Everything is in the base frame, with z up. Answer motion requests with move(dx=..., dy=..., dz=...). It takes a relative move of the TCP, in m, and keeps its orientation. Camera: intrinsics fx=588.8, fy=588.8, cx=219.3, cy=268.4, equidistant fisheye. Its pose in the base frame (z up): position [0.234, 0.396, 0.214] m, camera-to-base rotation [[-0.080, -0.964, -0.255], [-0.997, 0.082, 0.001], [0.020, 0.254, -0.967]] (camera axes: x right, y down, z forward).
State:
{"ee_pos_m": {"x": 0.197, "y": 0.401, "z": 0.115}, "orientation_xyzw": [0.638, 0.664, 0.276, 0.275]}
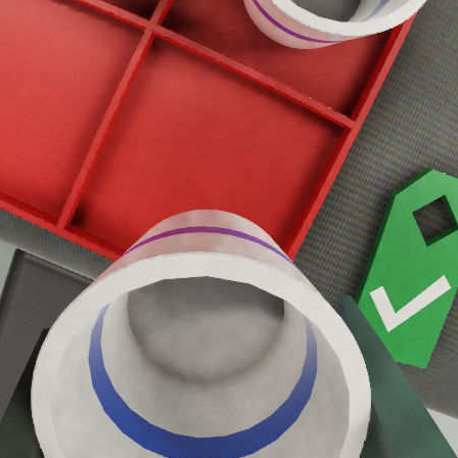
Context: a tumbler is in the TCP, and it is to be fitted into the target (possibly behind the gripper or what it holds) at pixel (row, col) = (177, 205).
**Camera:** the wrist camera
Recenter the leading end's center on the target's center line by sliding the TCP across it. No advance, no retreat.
move(dx=0.024, dy=-0.002, dz=0.000)

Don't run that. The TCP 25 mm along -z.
move(dx=0.000, dy=0.000, dz=-0.025)
